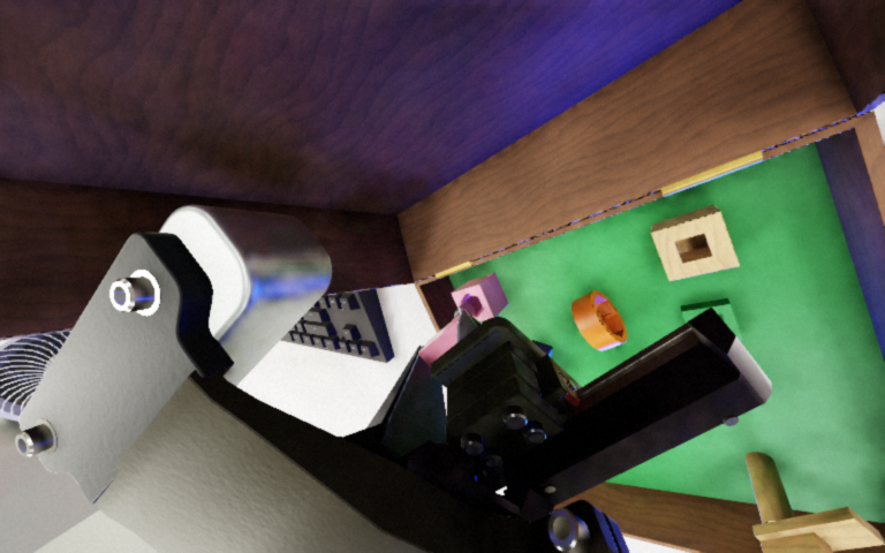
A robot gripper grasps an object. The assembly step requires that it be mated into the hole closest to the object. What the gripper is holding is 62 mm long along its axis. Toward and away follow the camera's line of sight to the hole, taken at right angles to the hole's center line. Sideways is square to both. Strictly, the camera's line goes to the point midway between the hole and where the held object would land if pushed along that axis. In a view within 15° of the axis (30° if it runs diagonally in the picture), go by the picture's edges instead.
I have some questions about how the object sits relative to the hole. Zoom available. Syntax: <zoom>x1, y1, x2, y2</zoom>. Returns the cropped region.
<zoom>410, 260, 530, 380</zoom>
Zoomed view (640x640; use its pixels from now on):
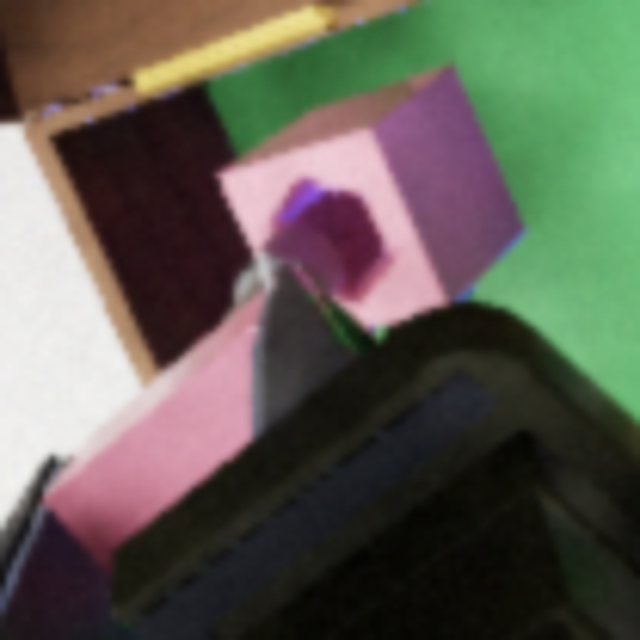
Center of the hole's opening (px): [330, 241]
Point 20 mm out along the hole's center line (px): [252, 306]
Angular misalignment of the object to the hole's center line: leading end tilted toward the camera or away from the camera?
Away
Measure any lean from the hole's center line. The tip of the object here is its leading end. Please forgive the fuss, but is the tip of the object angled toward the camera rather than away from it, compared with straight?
No
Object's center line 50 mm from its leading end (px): [212, 412]
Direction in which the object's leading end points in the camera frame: [0.26, -0.20, 0.95]
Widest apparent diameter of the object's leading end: 87 px
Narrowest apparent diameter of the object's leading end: 80 px
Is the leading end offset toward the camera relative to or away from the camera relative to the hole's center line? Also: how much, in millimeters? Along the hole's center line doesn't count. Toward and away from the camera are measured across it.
Away, 4.3 mm
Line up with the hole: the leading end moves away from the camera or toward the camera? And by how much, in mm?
Toward, 4.3 mm
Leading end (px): [300, 267]
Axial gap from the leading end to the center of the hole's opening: 3.0 mm
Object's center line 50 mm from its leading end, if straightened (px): [74, 456]
